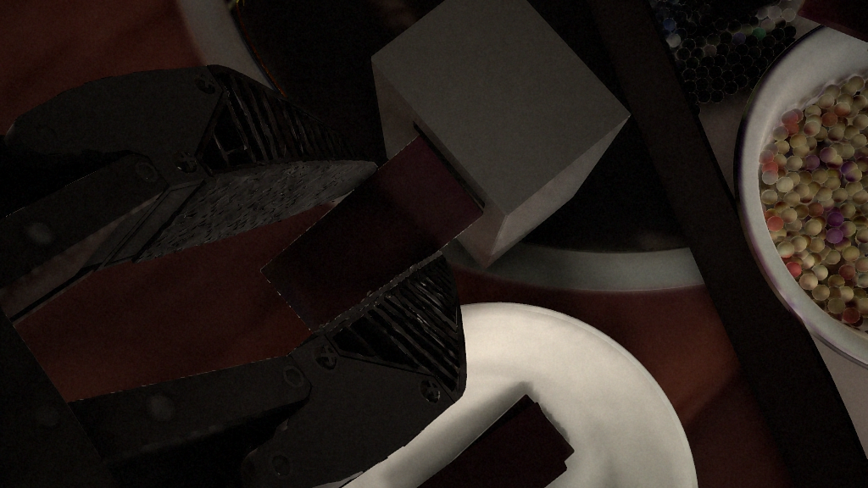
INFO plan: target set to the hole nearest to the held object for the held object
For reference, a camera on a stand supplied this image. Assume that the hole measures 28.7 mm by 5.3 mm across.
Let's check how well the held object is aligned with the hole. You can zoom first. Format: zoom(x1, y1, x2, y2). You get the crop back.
zoom(220, 60, 550, 390)
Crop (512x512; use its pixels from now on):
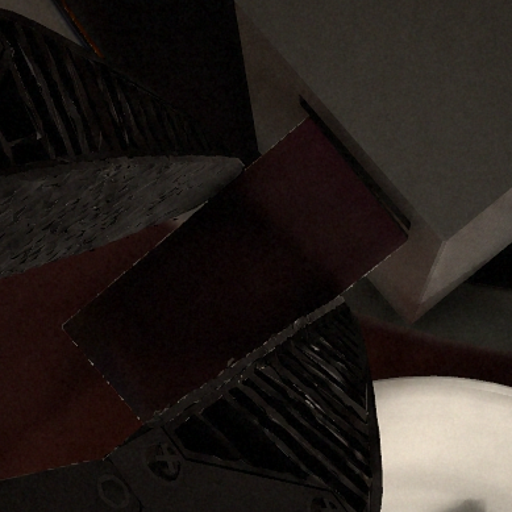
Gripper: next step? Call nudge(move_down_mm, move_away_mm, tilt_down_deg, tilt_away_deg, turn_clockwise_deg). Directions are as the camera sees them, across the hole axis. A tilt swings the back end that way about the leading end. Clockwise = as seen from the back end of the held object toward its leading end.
nudge(-2.6, 5.4, -1, -19, -14)
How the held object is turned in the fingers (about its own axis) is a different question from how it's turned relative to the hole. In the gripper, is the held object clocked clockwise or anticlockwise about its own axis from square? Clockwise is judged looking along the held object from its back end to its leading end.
Clockwise
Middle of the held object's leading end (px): (361, 176)
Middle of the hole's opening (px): (354, 162)
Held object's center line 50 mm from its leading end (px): (133, 362)
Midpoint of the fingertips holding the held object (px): (276, 247)
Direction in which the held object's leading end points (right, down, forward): [0.77, -0.61, -0.19]
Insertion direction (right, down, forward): [0.77, -0.63, 0.13]
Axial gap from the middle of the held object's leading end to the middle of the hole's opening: 1.7 mm
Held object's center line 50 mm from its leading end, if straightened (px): (116, 372)
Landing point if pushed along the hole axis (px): (369, 170)
